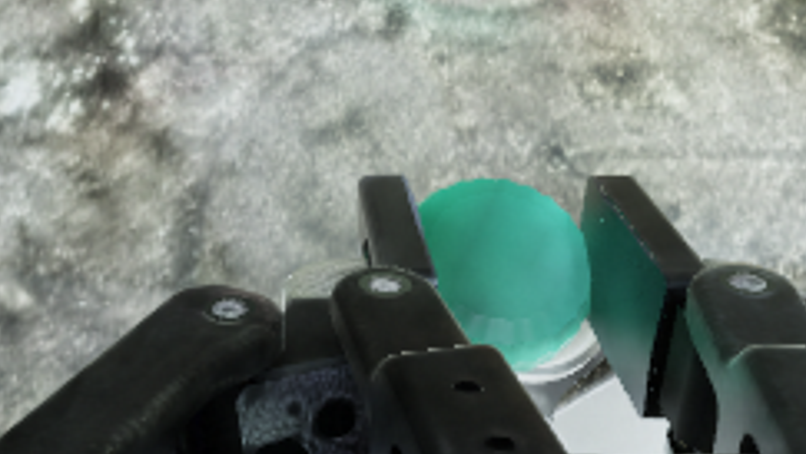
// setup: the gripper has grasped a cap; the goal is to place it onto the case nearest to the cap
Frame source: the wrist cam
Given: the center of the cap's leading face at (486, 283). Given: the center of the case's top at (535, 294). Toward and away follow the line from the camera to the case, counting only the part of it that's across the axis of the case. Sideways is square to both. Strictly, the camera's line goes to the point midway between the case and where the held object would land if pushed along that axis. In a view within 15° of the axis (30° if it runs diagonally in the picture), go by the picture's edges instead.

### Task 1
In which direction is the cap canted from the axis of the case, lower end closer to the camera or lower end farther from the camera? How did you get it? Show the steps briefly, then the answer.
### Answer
If it were straight, the cap would be seen about 15° from end-on
It's seen about 28° from end-on
Its rear end leans 28 - 15 = 13° farther from the camera, so its lower end points closer to the camera
So: Closer
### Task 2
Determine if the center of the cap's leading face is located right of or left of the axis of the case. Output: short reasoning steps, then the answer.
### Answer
Lower end at (486, 283), case at (535, 294)
Gap along the axis ≈ 6.9 mm
Pushed straight on, it lands at (481, 293)
Its miss has a component of 48.2 px left
Scale that way ≈ 6.17 px/mm
Offset = 48.2 / 6.17 = 7.8 mm
So: Left
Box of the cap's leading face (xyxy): [386, 196, 585, 377]
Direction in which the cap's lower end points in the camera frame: [-0.04, 0.48, 0.88]
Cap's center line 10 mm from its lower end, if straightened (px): (492, 267)
